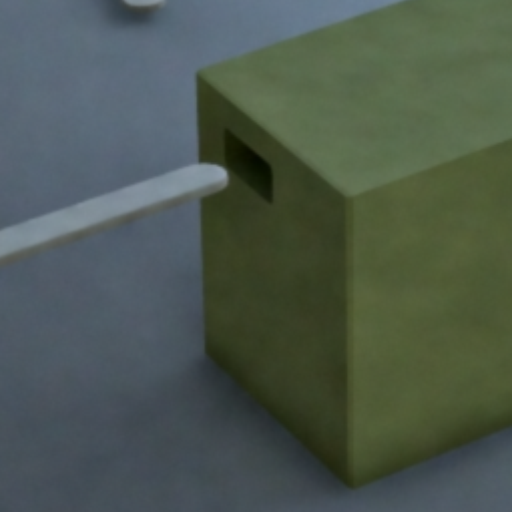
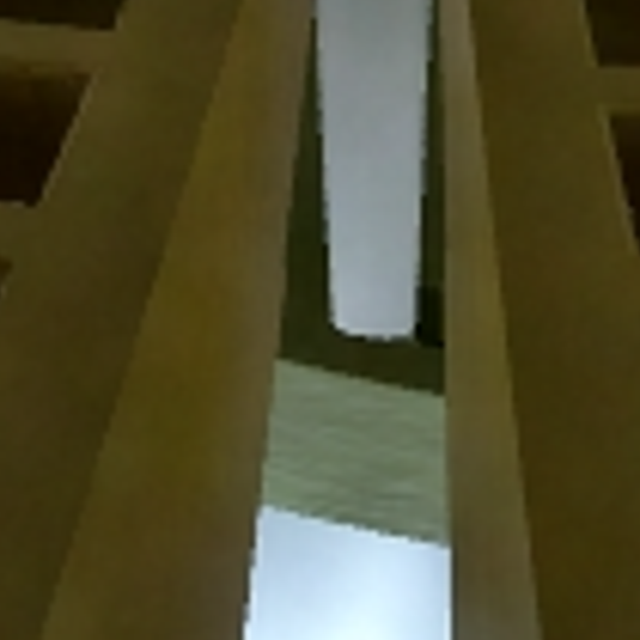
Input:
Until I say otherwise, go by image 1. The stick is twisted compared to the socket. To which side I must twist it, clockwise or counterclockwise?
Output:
Clockwise
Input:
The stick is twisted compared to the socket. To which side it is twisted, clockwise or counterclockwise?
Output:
Counterclockwise
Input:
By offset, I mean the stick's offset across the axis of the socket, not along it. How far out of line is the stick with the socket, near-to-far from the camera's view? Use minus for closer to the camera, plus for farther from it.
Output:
-7.9 mm
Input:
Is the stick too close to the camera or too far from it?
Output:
Too close
